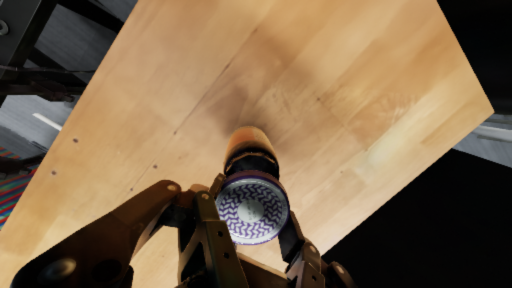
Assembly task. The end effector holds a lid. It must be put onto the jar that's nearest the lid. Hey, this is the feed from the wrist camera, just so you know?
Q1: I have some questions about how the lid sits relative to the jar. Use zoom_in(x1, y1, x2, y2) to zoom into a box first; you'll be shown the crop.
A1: zoom_in(180, 120, 310, 250)
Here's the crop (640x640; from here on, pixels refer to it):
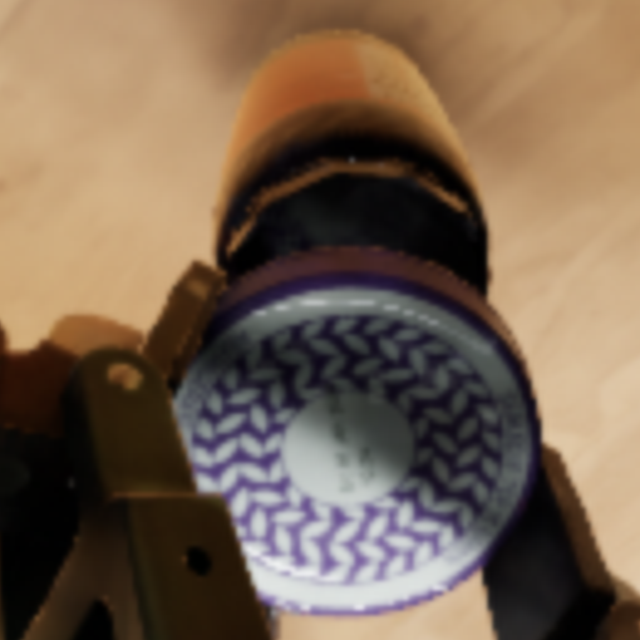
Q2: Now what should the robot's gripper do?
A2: Tilt the lid's rear end 3° right and 5° away from the camera, pivoting on its leading end. Move the lid 4 mm right and 3 mm toward the camera. Then slide it straight on.
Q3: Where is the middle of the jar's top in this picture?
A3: (359, 296)
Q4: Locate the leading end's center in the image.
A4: (348, 420)
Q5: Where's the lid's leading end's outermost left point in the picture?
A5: (163, 437)
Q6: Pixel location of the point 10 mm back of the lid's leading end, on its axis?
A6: (348, 455)
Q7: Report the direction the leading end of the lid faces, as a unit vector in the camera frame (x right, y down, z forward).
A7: [-0.03, -0.22, 0.98]
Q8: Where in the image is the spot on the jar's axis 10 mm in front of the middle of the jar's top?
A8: (362, 320)
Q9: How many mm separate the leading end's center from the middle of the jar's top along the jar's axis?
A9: 36 mm
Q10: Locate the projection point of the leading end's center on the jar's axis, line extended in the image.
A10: (372, 401)
